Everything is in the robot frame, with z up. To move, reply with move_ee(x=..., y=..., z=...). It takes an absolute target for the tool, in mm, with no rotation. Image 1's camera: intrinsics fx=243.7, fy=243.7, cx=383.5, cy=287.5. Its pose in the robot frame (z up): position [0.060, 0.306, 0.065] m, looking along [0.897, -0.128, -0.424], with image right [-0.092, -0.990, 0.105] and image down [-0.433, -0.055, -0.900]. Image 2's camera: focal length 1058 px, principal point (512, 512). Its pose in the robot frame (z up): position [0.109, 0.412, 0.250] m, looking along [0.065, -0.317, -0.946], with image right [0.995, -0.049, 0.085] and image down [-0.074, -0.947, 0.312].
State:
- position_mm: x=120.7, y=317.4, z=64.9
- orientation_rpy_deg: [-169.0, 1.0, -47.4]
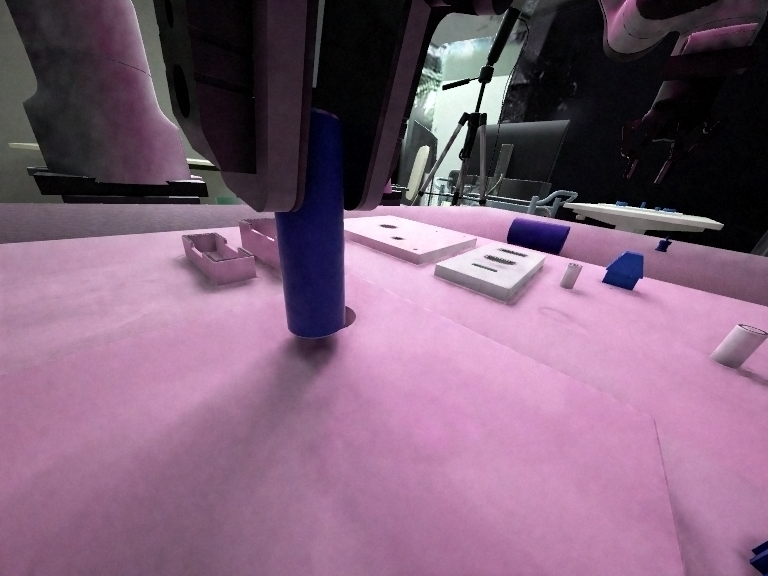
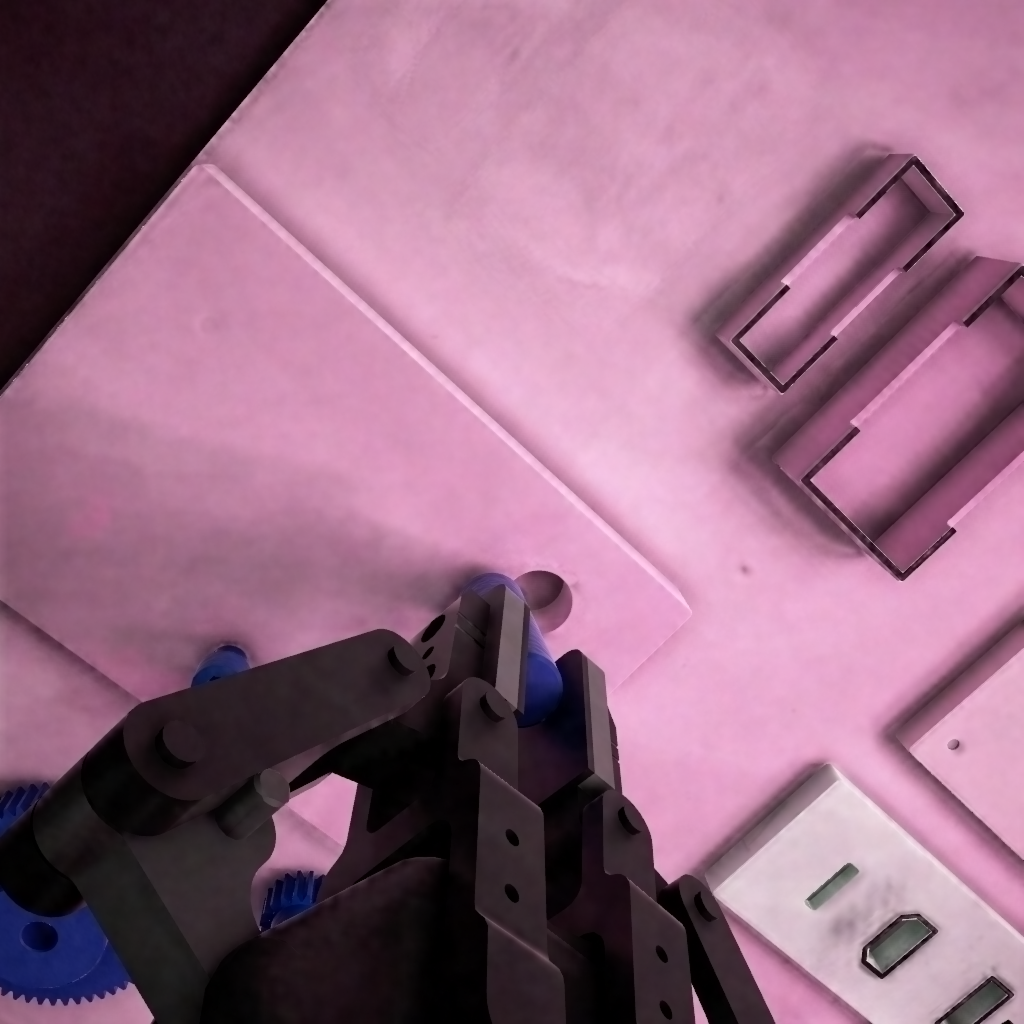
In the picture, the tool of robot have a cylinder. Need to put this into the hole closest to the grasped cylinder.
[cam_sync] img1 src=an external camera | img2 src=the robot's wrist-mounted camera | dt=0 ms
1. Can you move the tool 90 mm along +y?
move_ee(x=120.7, y=407.4, z=64.9)

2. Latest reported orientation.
[-169.0, 1.0, -47.4]

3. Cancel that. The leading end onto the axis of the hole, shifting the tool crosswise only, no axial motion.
move_ee(x=132.1, y=314.8, z=64.9)
